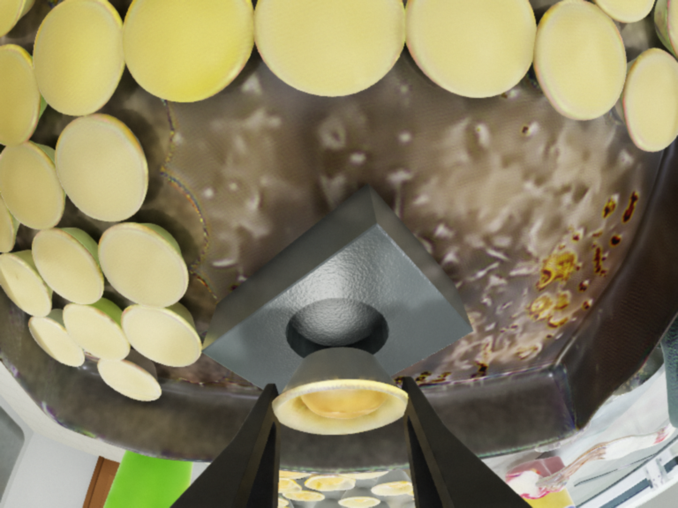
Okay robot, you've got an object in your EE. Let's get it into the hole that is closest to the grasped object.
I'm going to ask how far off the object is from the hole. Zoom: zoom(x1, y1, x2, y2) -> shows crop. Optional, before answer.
zoom(230, 260, 410, 440)
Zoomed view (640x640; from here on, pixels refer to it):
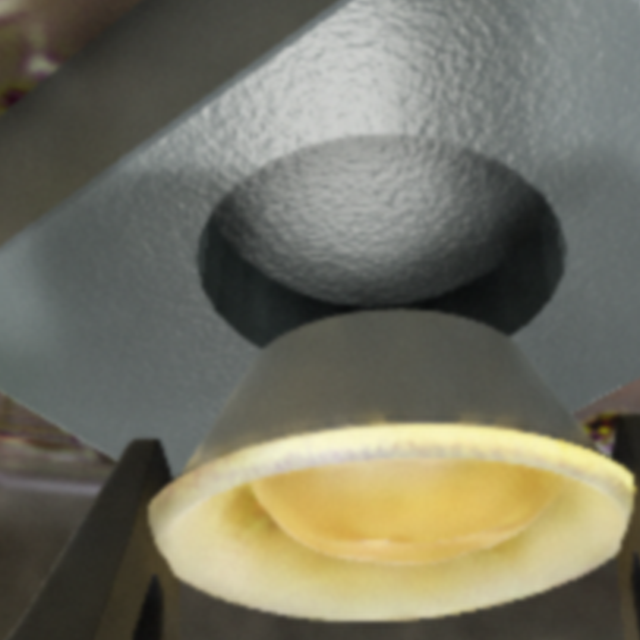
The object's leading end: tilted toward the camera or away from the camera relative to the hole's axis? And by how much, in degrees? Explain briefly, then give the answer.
Leading end at (388, 374)
20 mm back along its center line: (394, 530)
If it were straight, that would be at (391, 518)
The difference has a component of 14.3 px away from the camera
At about 4.54 px/mm, that's 14.3 / 4.54 = 3.1 mm
Its back end leans asin(3.1 / 20) = 9° that way, so its leading end points toward the camera
Answer: Toward, 9 deg
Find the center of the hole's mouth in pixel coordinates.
(381, 270)
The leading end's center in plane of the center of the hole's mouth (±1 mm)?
No
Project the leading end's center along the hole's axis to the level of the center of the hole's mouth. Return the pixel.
(386, 268)
